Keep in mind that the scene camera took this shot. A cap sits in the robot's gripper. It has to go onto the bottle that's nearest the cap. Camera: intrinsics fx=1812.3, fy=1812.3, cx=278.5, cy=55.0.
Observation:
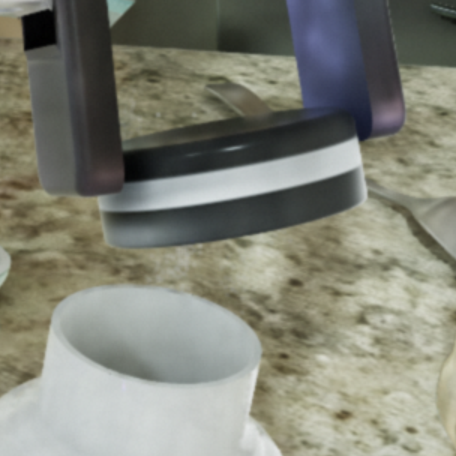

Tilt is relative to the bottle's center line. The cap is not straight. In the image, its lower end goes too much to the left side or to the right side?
right
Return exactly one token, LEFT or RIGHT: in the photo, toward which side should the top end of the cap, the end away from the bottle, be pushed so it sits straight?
RIGHT
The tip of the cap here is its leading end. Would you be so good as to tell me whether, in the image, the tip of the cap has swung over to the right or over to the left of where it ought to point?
It has swung 21° over to the right.
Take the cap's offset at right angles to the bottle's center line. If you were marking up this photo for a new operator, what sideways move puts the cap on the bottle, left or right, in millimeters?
Left, 8.4 mm
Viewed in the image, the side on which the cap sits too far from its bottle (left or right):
Right
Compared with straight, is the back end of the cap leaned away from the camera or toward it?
Away from the camera
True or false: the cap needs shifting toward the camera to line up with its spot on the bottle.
True
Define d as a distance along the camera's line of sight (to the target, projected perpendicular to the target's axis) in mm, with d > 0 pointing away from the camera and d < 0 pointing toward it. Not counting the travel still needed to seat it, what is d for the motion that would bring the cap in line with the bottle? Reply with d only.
-10.4
